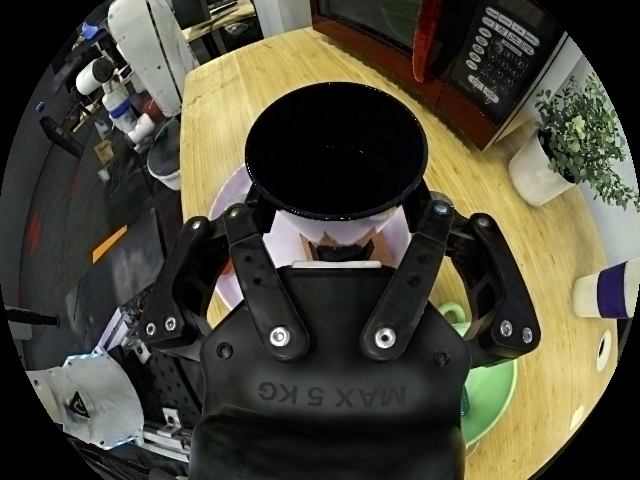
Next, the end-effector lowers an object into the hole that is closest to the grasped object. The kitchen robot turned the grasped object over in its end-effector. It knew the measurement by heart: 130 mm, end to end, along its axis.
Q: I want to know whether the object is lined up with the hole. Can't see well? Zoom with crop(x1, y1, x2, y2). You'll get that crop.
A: crop(200, 70, 440, 310)
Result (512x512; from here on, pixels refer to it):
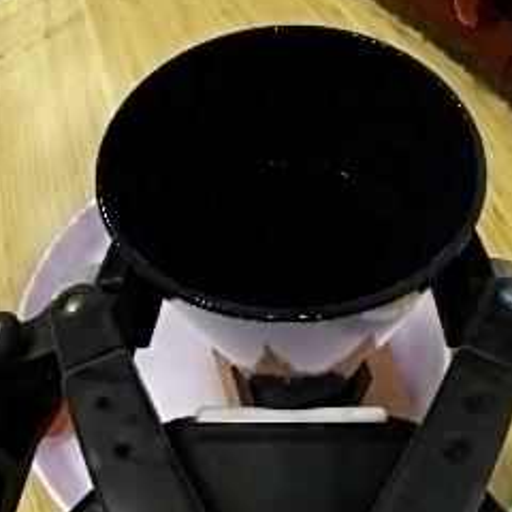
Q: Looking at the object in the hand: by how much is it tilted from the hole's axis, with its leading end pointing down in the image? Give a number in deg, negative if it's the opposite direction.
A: 0
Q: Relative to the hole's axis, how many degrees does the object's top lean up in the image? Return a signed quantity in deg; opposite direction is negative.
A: 0
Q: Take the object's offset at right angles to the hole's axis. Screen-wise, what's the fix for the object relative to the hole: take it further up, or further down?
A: Take it further down on the screen.
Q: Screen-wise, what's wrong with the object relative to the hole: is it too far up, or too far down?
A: It's too far up on the screen.
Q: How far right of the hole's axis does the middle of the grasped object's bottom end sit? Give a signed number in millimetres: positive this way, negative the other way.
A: -0.6
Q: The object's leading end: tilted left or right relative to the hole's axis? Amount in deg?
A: 0°
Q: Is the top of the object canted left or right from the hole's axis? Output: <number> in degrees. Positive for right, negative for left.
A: 0
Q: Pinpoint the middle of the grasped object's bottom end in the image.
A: (299, 344)
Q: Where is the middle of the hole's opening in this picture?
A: (301, 373)
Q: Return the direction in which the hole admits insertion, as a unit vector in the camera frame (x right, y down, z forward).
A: [0.10, 0.26, 0.96]
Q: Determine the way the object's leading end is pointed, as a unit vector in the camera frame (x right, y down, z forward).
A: [0.10, 0.27, 0.96]
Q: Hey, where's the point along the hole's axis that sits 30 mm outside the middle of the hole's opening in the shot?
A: (301, 356)
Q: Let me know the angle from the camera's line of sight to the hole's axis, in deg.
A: 14
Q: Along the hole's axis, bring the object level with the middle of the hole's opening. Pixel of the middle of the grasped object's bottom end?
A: (299, 360)
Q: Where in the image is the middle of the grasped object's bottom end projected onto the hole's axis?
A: (301, 358)
